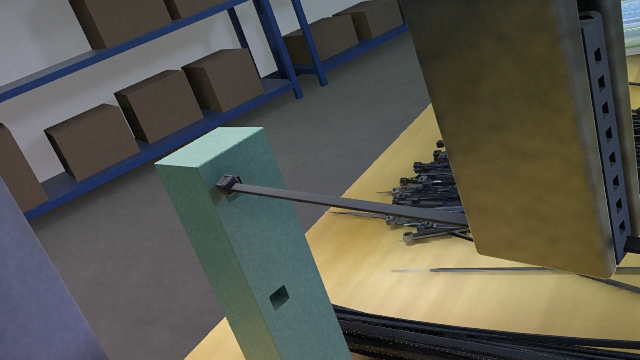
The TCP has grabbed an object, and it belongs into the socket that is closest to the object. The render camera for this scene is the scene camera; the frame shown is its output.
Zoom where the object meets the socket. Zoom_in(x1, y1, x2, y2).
zoom_in(180, 130, 290, 240)
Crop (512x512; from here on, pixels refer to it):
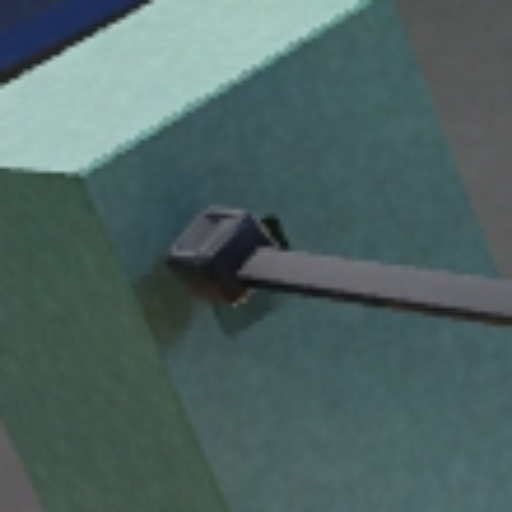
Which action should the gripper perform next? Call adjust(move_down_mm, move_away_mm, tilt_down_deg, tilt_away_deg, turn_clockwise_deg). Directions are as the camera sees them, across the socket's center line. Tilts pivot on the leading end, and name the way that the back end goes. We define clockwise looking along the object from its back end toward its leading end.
adjust(1.2, 4.5, -1, 1, 16)
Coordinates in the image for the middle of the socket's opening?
(250, 276)
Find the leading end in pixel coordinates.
(199, 252)
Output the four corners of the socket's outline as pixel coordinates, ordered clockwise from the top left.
(192, 263), (274, 210), (306, 288), (226, 342)
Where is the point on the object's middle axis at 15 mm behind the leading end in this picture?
(336, 271)
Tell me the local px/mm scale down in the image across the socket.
15.3
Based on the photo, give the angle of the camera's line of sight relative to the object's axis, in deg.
33
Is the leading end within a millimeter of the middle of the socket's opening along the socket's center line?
Yes
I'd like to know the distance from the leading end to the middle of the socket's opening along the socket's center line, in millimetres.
0
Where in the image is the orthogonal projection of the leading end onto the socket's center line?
(254, 276)
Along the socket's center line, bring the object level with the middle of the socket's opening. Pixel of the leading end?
(195, 251)
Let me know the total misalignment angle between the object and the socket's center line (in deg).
1
